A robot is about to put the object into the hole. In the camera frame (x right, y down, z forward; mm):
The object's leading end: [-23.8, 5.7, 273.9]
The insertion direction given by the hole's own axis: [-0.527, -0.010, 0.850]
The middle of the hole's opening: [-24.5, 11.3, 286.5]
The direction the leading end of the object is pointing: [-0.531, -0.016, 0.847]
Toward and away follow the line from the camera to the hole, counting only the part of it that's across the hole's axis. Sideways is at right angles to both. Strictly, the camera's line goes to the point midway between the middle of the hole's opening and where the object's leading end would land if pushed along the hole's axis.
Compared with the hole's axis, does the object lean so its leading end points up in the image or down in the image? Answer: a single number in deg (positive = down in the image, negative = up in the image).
0

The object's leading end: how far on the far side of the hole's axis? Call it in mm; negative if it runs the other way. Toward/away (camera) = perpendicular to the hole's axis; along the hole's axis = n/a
-6.5

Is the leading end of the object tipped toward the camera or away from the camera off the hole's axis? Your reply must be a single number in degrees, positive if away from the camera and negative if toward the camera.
0

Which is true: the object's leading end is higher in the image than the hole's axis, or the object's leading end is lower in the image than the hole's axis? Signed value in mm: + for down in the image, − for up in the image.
-5.2
